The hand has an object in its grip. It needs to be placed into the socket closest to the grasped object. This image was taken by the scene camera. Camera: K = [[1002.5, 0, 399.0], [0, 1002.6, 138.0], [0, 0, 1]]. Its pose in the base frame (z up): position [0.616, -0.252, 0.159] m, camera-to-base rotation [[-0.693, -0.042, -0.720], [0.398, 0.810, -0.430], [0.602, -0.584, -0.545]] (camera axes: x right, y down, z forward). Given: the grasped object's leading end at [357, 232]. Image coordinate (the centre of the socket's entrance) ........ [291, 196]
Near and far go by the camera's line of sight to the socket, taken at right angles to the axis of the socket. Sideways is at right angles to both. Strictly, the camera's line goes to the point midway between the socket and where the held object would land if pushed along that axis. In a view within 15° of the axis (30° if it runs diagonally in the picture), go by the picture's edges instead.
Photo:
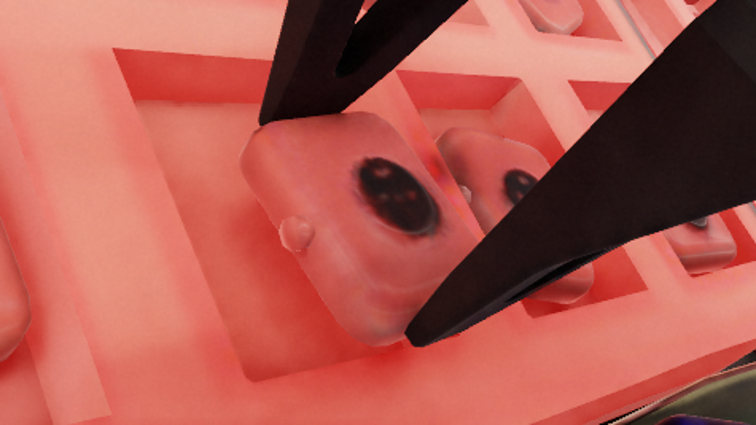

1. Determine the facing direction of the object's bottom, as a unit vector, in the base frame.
[-0.03, 0.08, -1.00]

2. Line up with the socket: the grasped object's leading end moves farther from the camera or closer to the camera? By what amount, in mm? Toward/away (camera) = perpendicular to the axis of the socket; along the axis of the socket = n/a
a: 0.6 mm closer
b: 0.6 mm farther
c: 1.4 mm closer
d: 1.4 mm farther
c

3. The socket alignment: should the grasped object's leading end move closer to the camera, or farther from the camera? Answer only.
Closer

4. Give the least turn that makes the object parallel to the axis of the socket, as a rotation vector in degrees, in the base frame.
[-4, -2, 0]

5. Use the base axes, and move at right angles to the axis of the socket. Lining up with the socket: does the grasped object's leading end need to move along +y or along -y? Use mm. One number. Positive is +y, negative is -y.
-9.8

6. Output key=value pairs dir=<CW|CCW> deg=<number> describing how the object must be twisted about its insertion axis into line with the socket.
dir=CW deg=6.7

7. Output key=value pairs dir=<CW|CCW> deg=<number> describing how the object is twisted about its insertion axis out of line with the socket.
dir=CCW deg=6.7

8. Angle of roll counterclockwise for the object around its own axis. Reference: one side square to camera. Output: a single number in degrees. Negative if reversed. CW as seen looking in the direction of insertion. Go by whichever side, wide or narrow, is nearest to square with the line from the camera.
-22.4

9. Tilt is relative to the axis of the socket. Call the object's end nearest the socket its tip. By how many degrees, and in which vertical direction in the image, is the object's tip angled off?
4.7° down

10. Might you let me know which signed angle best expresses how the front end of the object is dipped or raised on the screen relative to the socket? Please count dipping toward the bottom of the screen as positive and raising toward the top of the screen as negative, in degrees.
+4.7°

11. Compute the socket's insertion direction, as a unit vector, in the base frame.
[0.00, 0.00, -1.00]
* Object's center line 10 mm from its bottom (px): [389, 196]
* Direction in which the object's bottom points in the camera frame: [-0.55, 0.65, 0.53]
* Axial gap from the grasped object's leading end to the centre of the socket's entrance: 3.9 mm
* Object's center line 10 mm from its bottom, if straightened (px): [392, 199]
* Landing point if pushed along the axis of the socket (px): [344, 244]
